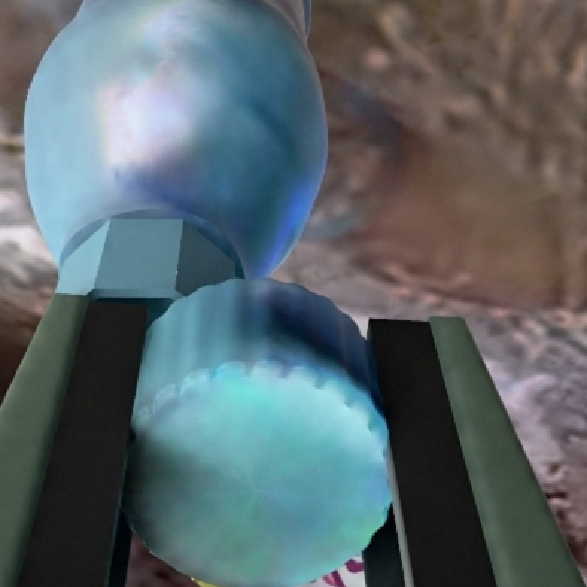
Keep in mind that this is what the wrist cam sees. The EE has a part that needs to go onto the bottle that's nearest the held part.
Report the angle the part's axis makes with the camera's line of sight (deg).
34 degrees
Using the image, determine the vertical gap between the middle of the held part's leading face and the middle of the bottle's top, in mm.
4 mm
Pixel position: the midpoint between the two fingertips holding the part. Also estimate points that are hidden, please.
(253, 380)
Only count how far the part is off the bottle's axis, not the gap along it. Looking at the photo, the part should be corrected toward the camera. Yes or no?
No
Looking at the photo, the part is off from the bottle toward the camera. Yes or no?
Yes
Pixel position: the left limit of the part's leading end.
(129, 376)
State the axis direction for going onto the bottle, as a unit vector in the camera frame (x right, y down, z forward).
[0.03, -0.51, 0.86]
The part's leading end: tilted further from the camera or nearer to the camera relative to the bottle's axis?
Further
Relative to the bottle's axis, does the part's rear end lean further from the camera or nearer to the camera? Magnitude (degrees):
Nearer, 10 degrees
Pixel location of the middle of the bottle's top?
(139, 363)
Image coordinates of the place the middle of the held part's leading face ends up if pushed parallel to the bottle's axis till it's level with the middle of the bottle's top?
(253, 362)
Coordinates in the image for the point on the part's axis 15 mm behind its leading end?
(255, 461)
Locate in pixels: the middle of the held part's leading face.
(253, 385)
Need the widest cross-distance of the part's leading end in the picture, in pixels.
249 px
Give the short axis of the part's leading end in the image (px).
211 px
